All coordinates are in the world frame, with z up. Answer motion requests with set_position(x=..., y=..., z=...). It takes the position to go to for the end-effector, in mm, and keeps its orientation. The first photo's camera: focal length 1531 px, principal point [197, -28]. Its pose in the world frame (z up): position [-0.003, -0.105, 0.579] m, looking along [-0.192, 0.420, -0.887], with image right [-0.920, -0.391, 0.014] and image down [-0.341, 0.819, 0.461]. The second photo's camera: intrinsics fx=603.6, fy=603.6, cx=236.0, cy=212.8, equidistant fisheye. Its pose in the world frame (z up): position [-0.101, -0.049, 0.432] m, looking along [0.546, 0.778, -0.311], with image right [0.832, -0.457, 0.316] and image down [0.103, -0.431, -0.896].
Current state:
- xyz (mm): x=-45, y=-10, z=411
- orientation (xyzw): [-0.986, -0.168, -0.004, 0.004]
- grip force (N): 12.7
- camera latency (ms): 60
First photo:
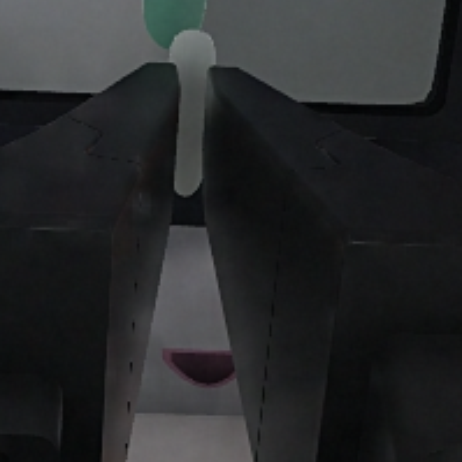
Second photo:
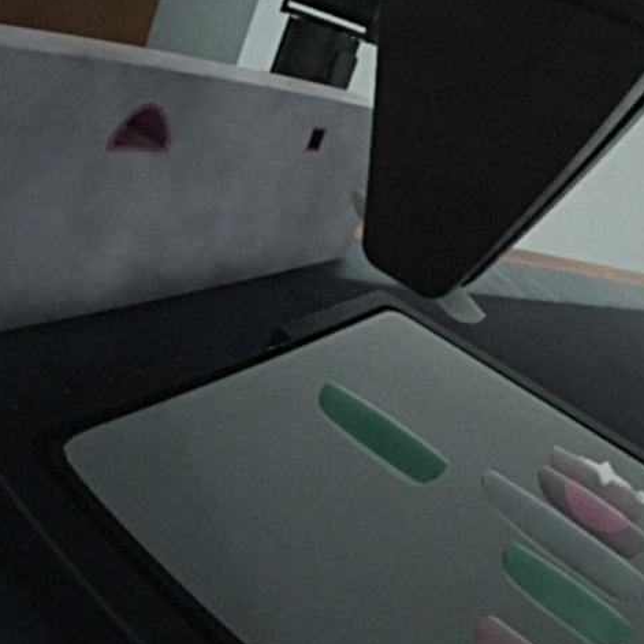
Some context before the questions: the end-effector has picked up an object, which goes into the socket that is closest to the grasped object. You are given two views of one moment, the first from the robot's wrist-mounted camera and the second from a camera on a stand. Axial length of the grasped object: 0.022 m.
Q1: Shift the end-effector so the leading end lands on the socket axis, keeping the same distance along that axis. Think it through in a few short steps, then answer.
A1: Now at x=-45, y=-10, z=411
Move by x=-5, y=-2, z=-5
x: -45 - 5 = -50
y: -10 - 2 = -12
z: 411 - 5 = 406
=> set_position(x=-50, y=-12, z=406)

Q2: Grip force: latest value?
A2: 12.7 N
